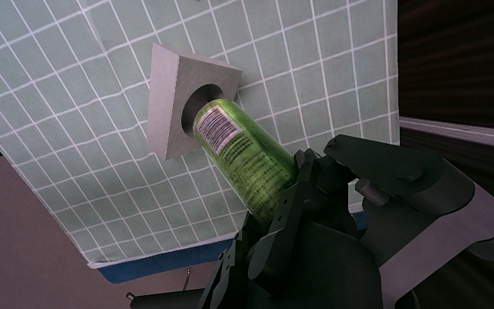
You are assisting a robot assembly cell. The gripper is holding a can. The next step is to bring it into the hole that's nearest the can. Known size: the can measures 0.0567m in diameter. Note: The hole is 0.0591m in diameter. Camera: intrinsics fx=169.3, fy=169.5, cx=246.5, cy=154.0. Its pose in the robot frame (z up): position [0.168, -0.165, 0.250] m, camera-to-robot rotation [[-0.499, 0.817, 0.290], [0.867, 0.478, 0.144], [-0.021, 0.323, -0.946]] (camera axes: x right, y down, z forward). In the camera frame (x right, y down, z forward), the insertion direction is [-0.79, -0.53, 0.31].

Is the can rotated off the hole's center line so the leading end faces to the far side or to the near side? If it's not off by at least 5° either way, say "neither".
Far side

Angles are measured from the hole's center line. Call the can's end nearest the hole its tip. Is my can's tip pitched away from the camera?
Yes.

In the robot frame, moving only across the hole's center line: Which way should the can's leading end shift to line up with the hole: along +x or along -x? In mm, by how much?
-x, 3.5 mm

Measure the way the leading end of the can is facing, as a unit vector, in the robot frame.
[-0.11, -0.77, -0.63]

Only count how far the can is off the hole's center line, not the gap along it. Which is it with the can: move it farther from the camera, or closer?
Move it closer to the camera, 10.5 mm.

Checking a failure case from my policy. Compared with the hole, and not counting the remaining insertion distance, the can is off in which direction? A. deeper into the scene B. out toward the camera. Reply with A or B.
A

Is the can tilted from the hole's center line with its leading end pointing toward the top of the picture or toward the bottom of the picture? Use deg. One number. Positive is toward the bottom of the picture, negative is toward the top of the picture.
-12

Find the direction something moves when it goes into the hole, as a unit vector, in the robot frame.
[0.06, -0.89, -0.44]

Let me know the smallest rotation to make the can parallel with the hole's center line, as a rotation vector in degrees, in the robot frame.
[-13, -5, 8]
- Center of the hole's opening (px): (205, 112)
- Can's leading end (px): (215, 120)
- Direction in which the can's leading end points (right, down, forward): [-0.60, -0.66, 0.45]
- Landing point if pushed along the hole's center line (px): (209, 117)
